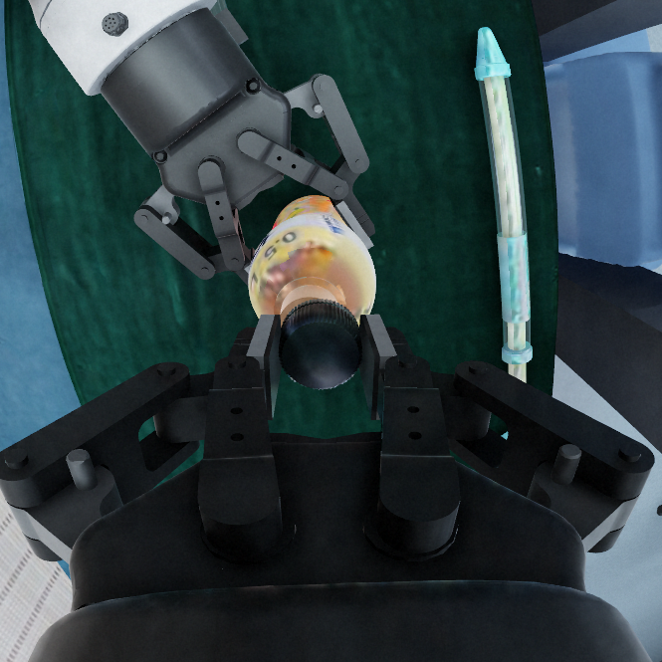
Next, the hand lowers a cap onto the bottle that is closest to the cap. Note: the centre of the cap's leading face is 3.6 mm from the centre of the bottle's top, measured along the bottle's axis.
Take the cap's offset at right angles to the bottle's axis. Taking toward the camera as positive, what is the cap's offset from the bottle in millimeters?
-2 mm

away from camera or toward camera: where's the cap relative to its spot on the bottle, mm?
away from camera, 2 mm
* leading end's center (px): (320, 335)
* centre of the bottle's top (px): (310, 327)
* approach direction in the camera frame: [-0.03, -0.18, 0.98]
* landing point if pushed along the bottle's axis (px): (320, 331)
